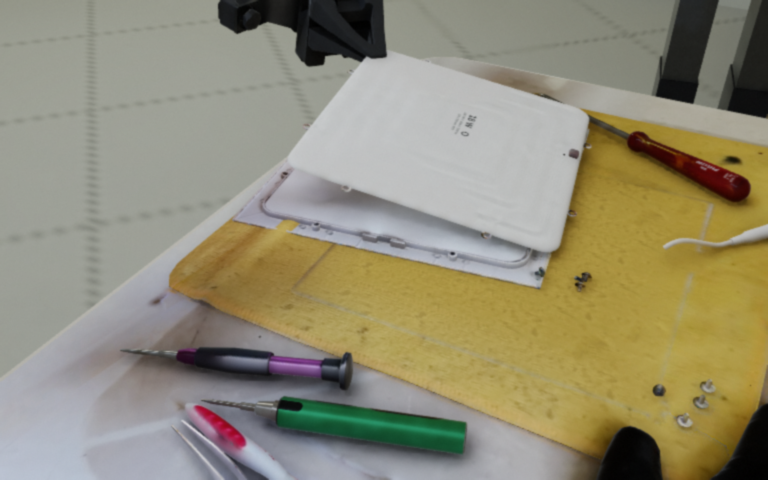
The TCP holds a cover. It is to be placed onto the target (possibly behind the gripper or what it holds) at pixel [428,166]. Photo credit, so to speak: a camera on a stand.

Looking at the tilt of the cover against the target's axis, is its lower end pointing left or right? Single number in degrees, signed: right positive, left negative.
-9
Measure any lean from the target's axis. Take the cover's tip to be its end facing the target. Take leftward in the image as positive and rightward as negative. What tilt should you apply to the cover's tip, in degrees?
-9°
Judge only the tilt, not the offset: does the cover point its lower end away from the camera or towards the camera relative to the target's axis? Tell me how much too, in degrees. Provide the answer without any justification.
5° away
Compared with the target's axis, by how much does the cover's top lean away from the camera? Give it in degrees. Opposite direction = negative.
-5
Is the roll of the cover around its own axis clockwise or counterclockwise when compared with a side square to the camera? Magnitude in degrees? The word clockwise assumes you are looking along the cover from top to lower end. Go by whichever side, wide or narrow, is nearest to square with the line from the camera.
7° clockwise
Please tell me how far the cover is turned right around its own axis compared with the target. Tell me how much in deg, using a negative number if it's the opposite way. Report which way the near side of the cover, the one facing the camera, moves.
1
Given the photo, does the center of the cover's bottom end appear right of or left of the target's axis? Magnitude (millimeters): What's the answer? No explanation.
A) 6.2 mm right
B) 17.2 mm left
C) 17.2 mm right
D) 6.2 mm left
C
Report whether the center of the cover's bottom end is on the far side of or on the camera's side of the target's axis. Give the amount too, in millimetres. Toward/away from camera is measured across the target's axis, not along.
9.7 mm to the far side
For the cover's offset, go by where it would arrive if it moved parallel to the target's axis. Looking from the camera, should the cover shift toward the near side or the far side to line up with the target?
Near side
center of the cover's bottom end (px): (452, 137)
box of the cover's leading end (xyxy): [270, 42, 600, 266]
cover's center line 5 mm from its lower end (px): (453, 132)
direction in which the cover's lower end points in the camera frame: [-0.15, 0.73, 0.67]
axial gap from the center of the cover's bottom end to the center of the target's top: 21.1 mm
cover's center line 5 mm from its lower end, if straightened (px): (452, 131)
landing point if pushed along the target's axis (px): (450, 161)
